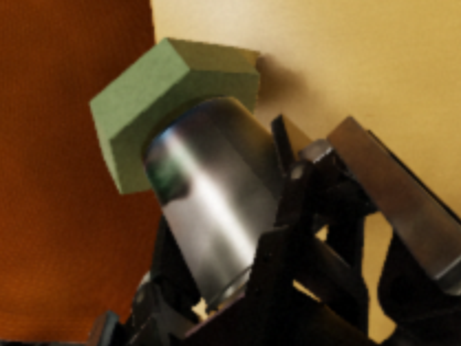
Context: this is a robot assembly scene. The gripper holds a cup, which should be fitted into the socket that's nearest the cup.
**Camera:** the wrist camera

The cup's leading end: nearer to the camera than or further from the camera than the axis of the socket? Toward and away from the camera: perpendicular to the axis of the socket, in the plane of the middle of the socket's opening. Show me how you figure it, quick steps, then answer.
Leading end at (191, 134), socket at (191, 135)
Gap along the axis ≈ 10.7 mm
Pushed straight in, it lands at (180, 118)
Its miss has a component of 20.4 px nearer to the camera
Scale that way ≈ 1.09 px/mm
Offset = 20.4 / 1.09 = 18.7 mm
Answer: Nearer
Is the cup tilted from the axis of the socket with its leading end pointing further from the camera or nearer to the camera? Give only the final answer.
Nearer
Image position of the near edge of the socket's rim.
(173, 109)
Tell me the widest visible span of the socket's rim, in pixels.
110
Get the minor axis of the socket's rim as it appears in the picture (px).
57
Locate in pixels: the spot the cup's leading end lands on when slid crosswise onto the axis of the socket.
(201, 150)
